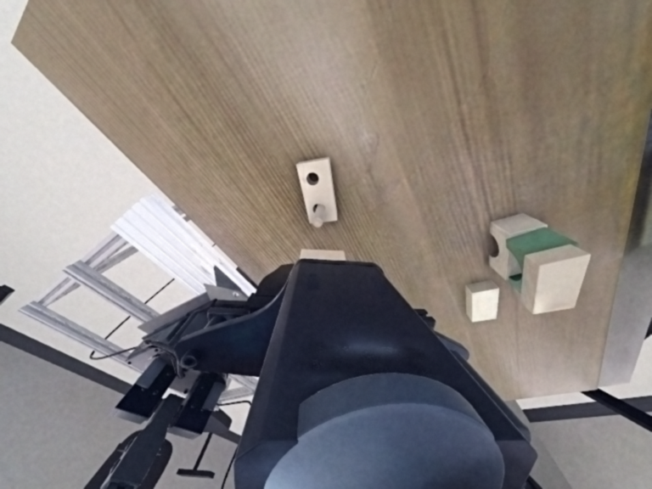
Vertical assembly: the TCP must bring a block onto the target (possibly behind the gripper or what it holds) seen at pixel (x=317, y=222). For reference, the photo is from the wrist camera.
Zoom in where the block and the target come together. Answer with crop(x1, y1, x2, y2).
crop(280, 200, 390, 310)
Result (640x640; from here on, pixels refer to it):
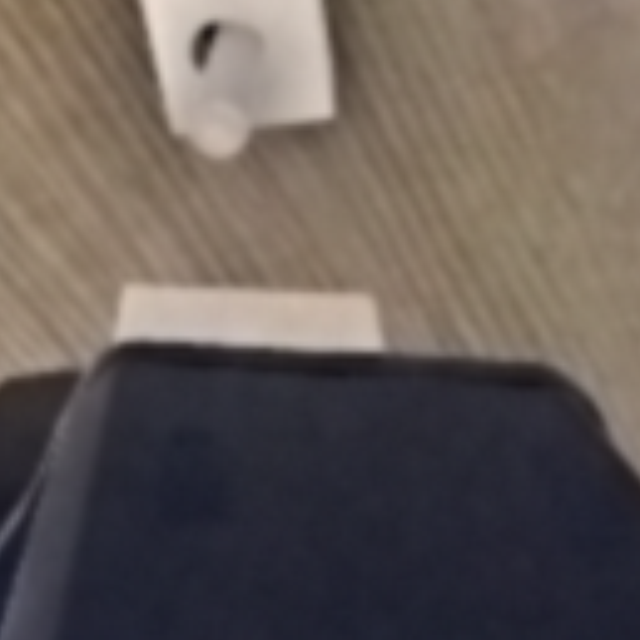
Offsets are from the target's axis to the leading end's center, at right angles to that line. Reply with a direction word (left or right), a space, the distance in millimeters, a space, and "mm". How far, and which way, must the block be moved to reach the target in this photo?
left 9.9 mm
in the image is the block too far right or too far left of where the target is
too far right
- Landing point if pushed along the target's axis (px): [265, 233]
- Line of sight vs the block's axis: 35°
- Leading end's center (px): [243, 389]
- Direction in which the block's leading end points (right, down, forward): [-0.04, -0.47, 0.88]
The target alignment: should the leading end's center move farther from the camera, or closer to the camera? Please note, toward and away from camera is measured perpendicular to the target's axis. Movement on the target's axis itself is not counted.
Closer
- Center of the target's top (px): [218, 131]
